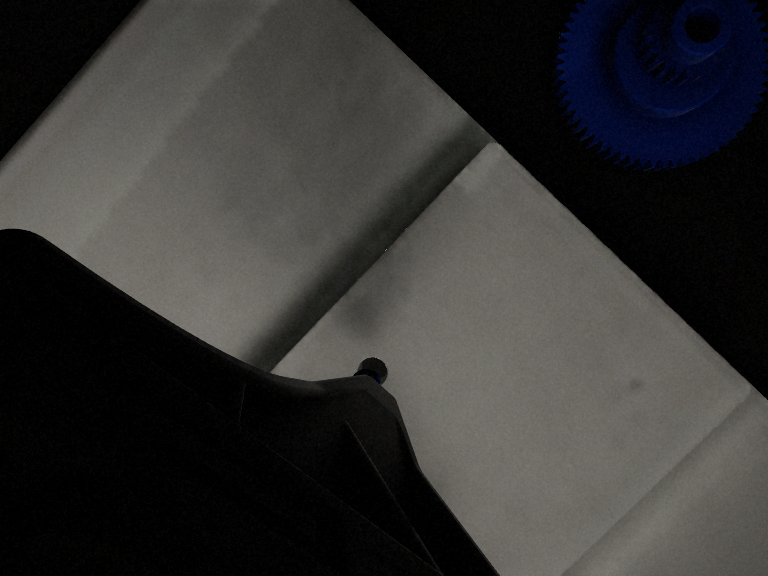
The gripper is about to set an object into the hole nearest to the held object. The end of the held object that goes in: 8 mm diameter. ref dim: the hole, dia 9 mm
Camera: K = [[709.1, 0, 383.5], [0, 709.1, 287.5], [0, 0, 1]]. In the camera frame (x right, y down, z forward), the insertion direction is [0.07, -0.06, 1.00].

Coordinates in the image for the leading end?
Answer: [366, 381]
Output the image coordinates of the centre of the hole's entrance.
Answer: [372, 372]
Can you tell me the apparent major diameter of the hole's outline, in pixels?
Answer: 30
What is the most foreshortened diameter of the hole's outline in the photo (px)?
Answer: 29
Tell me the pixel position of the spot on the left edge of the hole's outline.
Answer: [357, 372]
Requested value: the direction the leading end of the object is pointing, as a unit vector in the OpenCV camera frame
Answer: [0.06, -0.36, 0.93]
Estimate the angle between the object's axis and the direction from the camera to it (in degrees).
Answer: 29
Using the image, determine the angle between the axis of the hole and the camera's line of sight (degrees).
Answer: 11
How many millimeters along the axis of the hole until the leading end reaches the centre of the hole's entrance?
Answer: Hard to tell from nearly end-on: probably 0 to 19 mm. A side view would help.
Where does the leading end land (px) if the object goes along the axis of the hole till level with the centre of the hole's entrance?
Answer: [371, 371]
